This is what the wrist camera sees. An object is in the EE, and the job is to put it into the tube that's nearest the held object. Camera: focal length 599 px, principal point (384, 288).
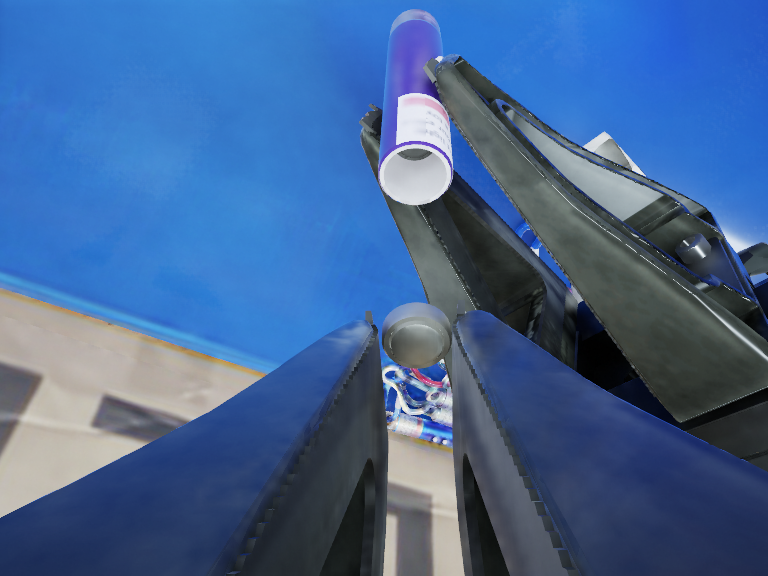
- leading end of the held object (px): (416, 328)
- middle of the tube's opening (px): (415, 175)
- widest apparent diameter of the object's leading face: 68 px
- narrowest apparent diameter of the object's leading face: 55 px
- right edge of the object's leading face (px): (450, 328)
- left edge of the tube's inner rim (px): (383, 176)
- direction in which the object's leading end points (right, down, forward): [0.03, -0.54, 0.84]
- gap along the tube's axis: 35 mm
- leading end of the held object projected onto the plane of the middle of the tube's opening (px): (413, 177)

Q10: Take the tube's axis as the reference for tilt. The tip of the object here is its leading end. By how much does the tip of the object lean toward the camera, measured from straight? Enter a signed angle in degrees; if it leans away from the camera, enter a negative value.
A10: -11°

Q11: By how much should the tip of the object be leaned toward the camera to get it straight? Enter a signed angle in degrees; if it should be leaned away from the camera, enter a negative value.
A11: 11°
